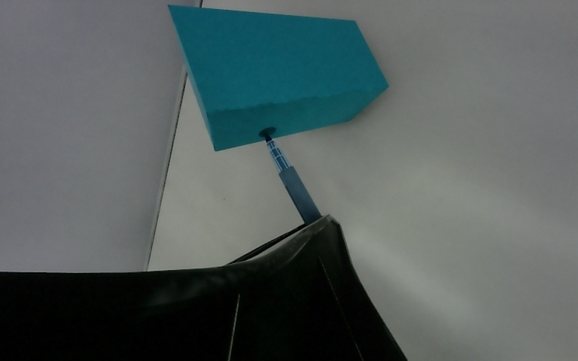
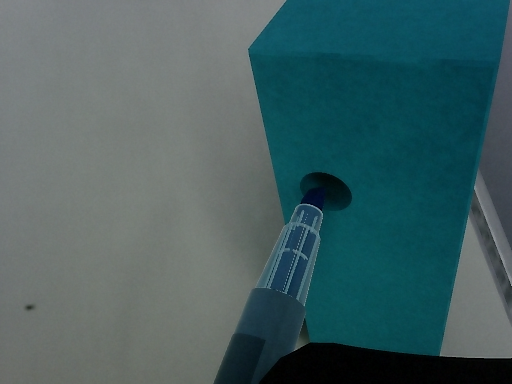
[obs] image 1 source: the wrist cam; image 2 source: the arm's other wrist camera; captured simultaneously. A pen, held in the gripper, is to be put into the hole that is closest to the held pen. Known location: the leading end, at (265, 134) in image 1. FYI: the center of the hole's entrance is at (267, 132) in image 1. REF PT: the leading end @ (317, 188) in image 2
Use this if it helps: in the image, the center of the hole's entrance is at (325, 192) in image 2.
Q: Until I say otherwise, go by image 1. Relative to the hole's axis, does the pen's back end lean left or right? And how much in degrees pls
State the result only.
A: 7 degrees right

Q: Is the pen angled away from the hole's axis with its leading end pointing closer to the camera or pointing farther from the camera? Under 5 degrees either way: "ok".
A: ok

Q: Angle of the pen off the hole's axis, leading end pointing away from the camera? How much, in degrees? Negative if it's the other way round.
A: -1

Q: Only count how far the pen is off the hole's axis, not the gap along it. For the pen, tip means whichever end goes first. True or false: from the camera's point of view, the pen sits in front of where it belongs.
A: False

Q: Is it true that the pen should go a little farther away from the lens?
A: No

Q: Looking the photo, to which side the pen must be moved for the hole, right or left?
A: Right

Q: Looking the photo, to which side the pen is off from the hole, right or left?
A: Left
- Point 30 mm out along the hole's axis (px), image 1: (284, 175)
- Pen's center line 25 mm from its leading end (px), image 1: (284, 167)
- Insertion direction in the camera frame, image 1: [-0.37, -0.92, 0.12]
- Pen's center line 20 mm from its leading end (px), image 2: (289, 269)
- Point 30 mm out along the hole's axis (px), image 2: (272, 310)
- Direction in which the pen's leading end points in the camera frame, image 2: [0.34, -0.78, 0.52]
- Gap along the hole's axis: 0.0 cm
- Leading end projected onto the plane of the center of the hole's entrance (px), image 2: (318, 187)
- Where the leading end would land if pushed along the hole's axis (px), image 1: (265, 133)

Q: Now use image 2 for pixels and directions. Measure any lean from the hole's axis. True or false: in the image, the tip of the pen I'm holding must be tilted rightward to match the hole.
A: True

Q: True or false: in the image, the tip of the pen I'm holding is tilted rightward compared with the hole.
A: False

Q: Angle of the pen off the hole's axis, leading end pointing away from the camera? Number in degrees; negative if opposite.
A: -6

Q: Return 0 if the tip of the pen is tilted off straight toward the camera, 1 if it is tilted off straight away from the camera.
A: 0
